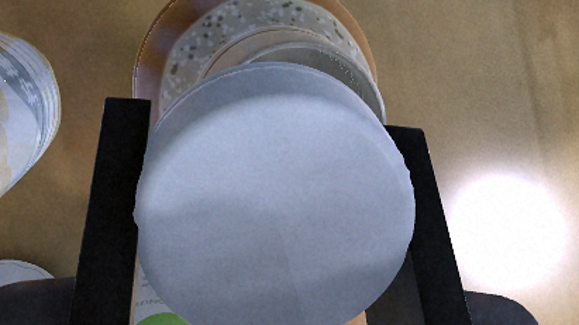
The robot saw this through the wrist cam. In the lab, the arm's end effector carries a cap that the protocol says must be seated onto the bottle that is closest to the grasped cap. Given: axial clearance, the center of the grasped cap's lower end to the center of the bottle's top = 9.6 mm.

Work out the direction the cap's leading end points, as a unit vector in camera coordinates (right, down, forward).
[-0.15, -0.35, 0.93]

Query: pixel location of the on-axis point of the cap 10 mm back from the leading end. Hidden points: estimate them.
[274, 211]

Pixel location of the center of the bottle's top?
[297, 132]

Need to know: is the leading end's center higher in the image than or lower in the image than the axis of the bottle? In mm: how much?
Lower, 5.9 mm

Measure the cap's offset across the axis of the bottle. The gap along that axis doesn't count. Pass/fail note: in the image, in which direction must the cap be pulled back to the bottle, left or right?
Right

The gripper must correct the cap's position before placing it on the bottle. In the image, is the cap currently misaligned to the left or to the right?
To the left

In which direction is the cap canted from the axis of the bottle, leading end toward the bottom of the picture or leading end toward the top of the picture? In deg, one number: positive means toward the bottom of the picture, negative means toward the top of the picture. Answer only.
-10

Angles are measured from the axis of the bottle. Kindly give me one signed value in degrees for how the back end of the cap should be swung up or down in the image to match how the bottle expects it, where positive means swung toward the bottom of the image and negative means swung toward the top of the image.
-10°

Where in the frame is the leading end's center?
[267, 182]

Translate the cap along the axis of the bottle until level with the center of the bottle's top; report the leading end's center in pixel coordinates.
[260, 167]

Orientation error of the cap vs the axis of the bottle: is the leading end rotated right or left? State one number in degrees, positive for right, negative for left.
+1

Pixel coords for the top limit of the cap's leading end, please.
[268, 60]

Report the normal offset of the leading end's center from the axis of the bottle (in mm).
8.7 mm
